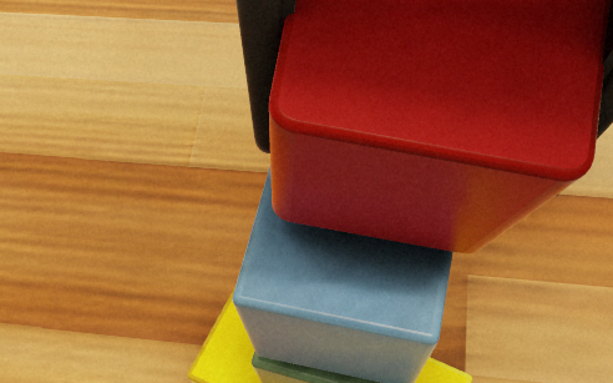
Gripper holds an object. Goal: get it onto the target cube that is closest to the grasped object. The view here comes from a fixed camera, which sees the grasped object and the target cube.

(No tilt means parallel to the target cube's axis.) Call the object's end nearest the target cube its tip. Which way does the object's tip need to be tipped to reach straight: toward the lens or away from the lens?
Toward the lens, by 10.8°.
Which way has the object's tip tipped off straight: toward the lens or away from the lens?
Away from the lens, by 10.8°.
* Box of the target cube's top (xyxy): [229, 128, 469, 343]
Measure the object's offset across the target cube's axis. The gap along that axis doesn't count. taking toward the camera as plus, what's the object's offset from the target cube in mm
-11 mm
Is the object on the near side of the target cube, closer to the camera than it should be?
No
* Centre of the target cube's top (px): [352, 227]
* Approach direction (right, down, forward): [0.07, 0.35, 0.93]
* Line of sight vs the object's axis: 25.9 degrees
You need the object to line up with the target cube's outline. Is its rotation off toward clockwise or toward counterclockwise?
It's off toward counterclockwise.
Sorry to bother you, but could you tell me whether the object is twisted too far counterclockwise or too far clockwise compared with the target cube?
Counterclockwise
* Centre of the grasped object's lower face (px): [391, 138]
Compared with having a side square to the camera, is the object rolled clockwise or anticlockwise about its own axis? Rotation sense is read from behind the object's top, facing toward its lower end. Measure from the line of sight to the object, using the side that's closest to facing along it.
Anticlockwise
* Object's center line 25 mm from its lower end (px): [439, 31]
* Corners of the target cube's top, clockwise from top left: [277, 128], [469, 157], [440, 343], [229, 302]
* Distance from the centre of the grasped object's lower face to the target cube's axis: 0.012 m
